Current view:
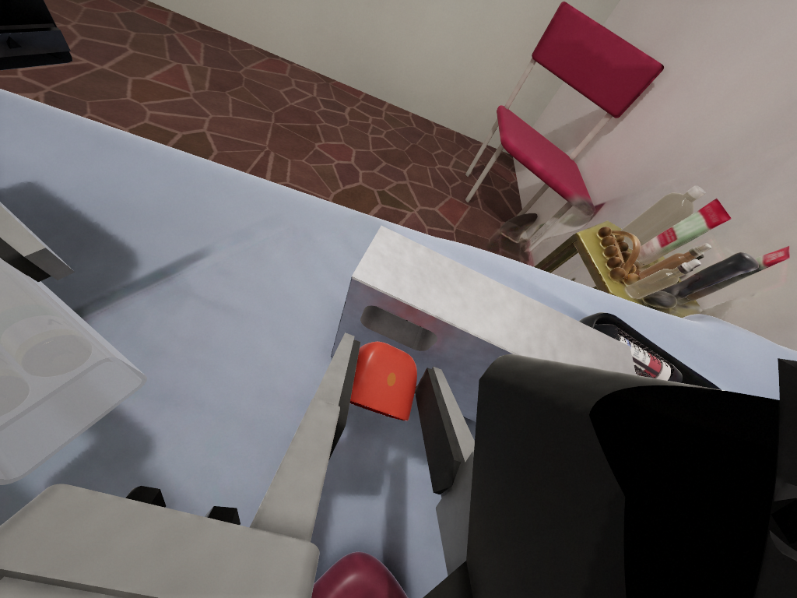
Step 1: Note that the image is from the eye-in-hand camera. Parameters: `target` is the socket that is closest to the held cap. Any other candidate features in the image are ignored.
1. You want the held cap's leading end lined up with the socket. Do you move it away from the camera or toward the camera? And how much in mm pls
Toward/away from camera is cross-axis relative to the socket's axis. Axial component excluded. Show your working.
Leading end at (390, 348), socket at (397, 329)
Gap along the axis ≈ 7.2 mm
Pushed straight in, it lands at (396, 334)
Its miss has a component of 4.7 px away from the camera
Scale that way ≈ 1.08 px/mm
Offset = 4.7 / 1.08 = 4.4 mm
=> toward, 4.4 mm

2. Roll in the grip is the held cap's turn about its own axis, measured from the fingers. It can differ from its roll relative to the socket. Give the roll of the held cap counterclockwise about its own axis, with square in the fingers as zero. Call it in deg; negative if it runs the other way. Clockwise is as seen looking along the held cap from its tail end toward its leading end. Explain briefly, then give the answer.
Across its leading end, its midline runs from (371, 339) to (409, 357)
Square in the fingers, that would run from (369, 340) to (411, 356)
So it's rolled about 14° clockwise
=> -14

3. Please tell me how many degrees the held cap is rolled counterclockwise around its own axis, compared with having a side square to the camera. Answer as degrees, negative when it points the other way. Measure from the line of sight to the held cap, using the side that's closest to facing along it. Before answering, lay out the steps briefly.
Across its leading end, its midline runs from (371, 339) to (409, 357)
Square to the camera, that would run from (369, 341) to (413, 355)
So it's rolled about 27° clockwise
=> -27

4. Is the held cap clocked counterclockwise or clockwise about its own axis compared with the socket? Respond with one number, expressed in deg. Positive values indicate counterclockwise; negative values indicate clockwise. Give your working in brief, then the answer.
Across its leading end, its midline runs from (371, 339) to (409, 357)
Matched to the socket, that would run from (369, 340) to (412, 356)
So it's rolled about 18° clockwise
=> -18

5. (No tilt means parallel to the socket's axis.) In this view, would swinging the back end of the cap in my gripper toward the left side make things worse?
No

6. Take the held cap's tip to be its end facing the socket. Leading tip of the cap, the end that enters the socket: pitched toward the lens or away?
Toward the lens

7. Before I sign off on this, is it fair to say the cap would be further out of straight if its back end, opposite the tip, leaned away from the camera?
Yes

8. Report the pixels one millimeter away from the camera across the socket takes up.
1.1

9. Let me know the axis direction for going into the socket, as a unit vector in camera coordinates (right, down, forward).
[0.31, -0.76, 0.57]

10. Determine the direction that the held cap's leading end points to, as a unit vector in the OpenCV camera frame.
[0.27, -0.85, 0.44]

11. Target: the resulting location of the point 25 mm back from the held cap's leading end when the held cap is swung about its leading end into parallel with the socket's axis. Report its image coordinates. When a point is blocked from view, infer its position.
(369, 405)
